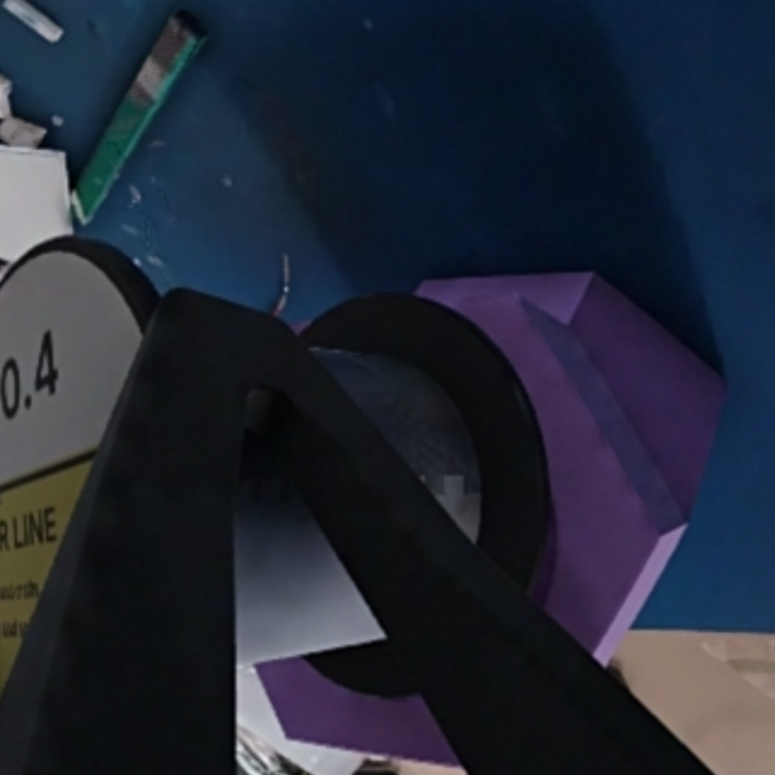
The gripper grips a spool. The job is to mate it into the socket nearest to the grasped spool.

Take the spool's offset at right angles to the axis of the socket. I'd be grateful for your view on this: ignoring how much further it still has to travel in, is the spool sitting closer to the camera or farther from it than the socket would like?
closer
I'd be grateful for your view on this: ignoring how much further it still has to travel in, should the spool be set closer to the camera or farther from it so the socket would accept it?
farther
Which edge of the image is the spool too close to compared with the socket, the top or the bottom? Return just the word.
top
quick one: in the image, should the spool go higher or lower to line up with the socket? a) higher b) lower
b
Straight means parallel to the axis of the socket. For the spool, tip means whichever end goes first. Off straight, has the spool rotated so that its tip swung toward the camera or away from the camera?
Toward the camera
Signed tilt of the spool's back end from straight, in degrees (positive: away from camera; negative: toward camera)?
+14.9°
